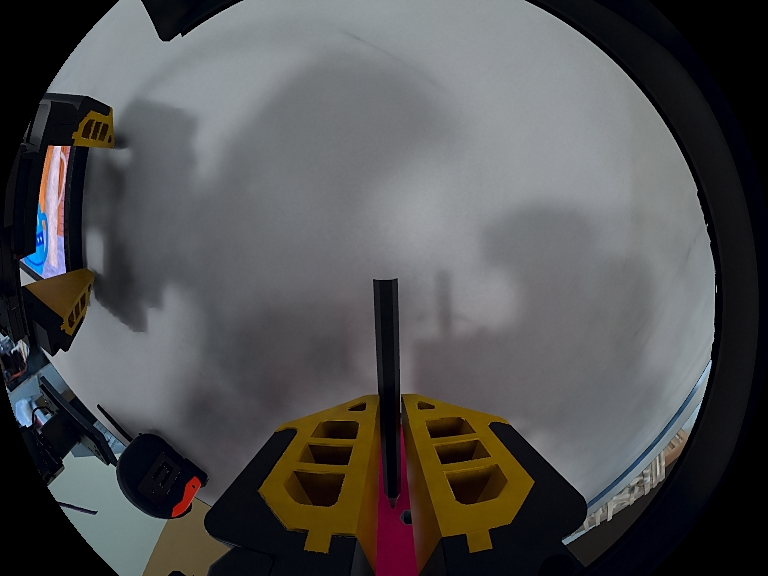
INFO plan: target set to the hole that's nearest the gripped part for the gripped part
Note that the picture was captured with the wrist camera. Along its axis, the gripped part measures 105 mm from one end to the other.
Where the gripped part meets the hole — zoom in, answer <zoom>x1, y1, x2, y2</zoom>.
<zoom>340, 460, 440, 560</zoom>
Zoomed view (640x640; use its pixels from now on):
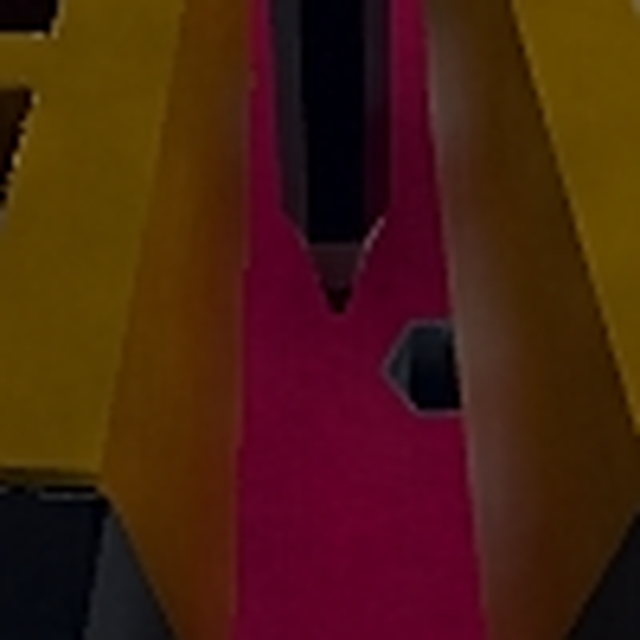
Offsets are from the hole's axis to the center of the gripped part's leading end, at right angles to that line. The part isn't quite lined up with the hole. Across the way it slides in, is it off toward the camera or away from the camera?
away
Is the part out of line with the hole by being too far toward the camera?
No
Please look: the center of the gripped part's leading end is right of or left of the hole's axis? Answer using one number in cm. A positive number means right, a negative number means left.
-0.81
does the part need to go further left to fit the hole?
no
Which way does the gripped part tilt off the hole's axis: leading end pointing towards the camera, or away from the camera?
towards
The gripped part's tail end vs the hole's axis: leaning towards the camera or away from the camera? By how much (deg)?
9° away
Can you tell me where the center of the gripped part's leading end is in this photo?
[338, 308]
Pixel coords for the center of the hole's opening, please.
[447, 366]
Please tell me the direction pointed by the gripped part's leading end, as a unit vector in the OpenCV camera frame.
[0.04, 0.99, 0.14]
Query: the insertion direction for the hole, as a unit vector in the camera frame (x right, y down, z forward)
[0.02, 0.95, 0.30]
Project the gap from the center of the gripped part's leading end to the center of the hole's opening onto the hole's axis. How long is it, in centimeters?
0.48 cm
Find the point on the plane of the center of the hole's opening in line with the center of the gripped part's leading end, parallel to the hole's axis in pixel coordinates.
[338, 333]
